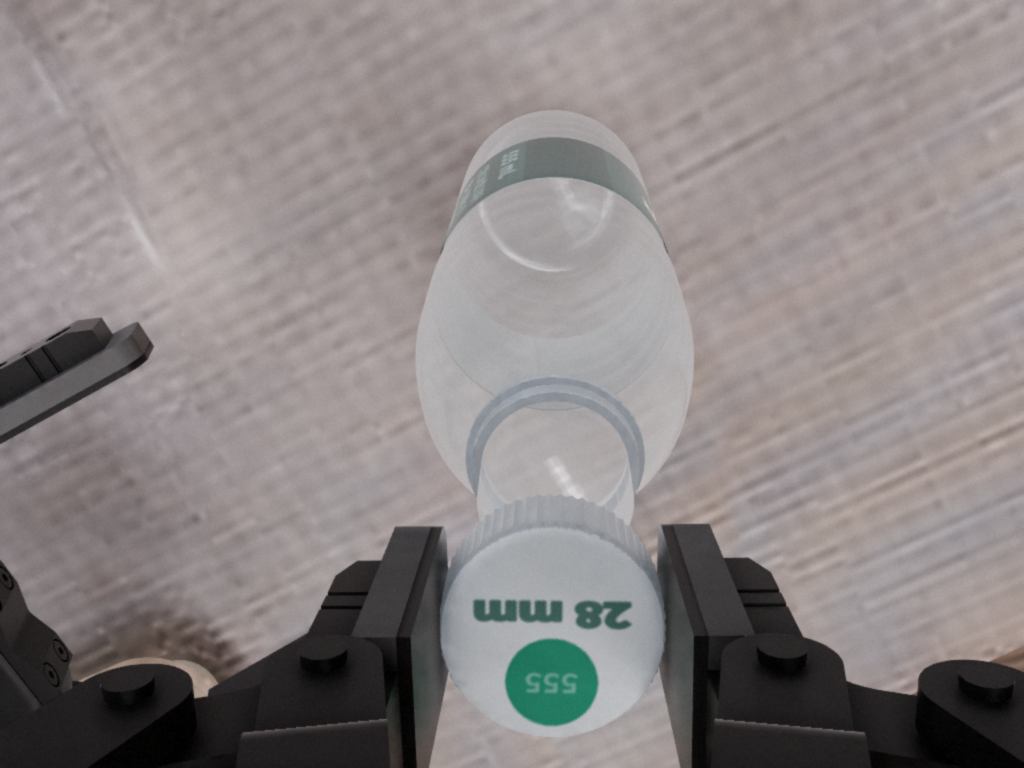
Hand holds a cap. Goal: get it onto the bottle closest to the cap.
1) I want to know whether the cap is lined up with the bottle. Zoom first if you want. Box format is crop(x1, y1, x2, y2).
crop(330, 288, 810, 768)
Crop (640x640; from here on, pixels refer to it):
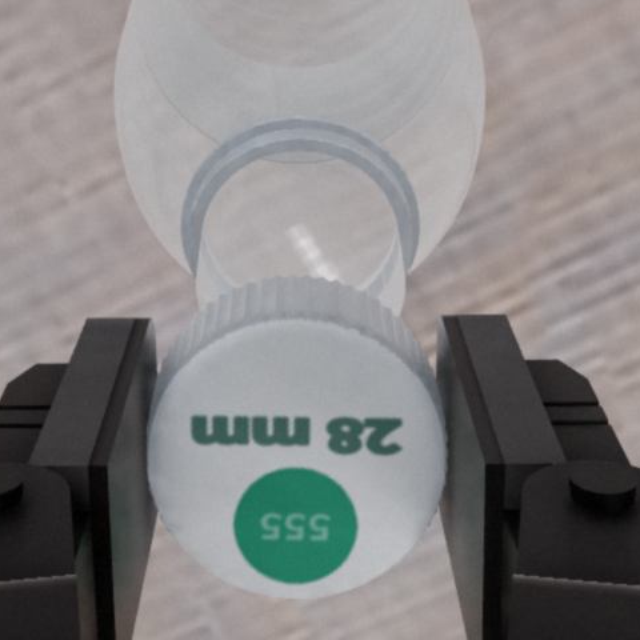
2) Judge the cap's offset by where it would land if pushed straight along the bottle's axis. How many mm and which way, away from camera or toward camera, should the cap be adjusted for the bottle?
1.6 mm toward the camera.
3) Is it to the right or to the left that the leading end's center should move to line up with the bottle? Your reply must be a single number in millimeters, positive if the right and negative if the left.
0.7
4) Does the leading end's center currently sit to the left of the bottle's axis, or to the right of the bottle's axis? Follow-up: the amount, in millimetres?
0.7 mm left
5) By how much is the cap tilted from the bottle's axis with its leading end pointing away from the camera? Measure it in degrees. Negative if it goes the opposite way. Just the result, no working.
11
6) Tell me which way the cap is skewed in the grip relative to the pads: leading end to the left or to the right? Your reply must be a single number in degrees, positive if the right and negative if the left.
0
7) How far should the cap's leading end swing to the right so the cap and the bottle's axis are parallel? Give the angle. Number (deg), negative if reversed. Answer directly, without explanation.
0
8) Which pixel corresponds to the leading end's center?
(295, 412)
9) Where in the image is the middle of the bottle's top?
(300, 286)
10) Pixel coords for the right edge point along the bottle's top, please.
(406, 285)
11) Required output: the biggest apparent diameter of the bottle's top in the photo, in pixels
210
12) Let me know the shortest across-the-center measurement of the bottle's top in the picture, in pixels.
188
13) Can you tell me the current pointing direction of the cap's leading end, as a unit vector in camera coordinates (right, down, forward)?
[0.03, -0.16, 0.99]
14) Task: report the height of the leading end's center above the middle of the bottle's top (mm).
26.6
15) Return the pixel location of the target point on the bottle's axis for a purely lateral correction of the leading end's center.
(302, 399)
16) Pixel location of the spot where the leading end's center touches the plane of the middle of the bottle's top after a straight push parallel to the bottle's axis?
(294, 298)
